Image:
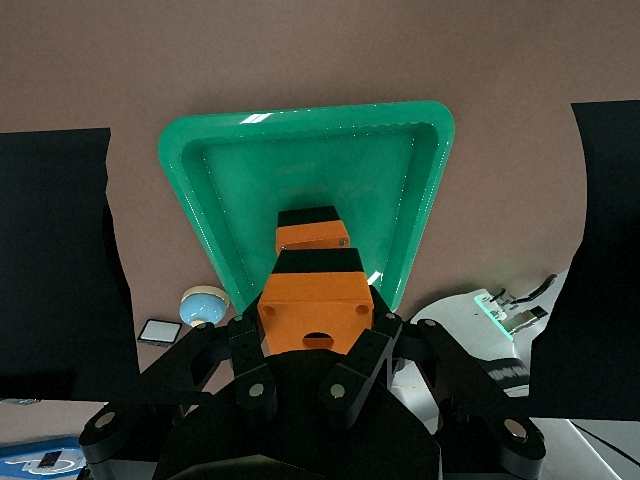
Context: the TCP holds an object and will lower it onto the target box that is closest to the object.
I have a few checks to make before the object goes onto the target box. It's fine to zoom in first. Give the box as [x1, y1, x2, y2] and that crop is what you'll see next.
[260, 200, 440, 380]
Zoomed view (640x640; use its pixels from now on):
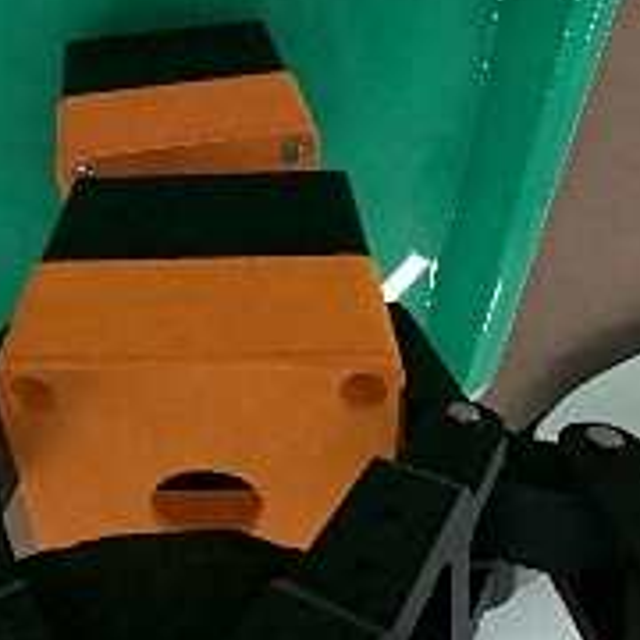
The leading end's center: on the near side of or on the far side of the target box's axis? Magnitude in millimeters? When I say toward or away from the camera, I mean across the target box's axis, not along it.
0.3 mm to the near side
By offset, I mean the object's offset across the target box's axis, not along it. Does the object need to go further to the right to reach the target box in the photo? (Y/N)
N
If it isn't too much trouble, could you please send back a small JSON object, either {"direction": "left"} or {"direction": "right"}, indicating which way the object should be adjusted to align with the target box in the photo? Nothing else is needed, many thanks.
{"direction": "left"}
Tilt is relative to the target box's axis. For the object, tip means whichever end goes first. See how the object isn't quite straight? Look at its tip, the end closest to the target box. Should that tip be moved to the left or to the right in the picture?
Left
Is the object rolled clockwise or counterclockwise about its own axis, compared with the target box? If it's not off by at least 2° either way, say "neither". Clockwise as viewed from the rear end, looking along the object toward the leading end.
neither
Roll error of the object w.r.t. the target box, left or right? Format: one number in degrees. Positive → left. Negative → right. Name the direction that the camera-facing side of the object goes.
0.3
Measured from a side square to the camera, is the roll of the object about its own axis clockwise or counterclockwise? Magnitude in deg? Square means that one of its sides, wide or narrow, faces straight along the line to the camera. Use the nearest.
5.3° counterclockwise
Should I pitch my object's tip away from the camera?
No.
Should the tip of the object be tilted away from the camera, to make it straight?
No
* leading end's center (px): (216, 289)
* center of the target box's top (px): (197, 248)
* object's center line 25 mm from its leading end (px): (213, 357)
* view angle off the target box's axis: 45.9°
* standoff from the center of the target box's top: 17.0 mm
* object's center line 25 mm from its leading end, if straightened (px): (232, 365)
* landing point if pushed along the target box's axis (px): (207, 245)
